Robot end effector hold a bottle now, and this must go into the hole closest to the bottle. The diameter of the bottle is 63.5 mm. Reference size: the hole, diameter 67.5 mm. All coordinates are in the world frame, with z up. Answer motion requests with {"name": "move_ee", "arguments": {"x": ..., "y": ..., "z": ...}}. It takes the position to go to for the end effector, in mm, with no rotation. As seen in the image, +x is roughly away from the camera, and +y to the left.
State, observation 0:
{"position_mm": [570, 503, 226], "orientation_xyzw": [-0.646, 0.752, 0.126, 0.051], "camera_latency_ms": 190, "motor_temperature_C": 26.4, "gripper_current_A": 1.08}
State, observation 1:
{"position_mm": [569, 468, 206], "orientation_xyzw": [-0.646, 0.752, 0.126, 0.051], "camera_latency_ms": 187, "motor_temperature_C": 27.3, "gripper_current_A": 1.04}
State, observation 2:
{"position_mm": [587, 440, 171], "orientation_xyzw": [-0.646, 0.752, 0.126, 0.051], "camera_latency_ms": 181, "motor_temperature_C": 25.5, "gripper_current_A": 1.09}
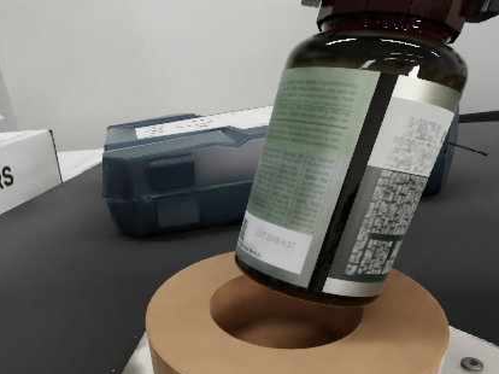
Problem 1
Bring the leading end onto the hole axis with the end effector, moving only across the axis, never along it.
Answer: {"name": "move_ee", "arguments": {"x": 584, "y": 448, "z": 171}}
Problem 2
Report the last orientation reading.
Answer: [-0.646, 0.752, 0.126, 0.051]
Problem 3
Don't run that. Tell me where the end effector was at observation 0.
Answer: [570, 503, 226]
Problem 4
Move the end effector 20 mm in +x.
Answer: {"name": "move_ee", "arguments": {"x": 607, "y": 440, "z": 171}}
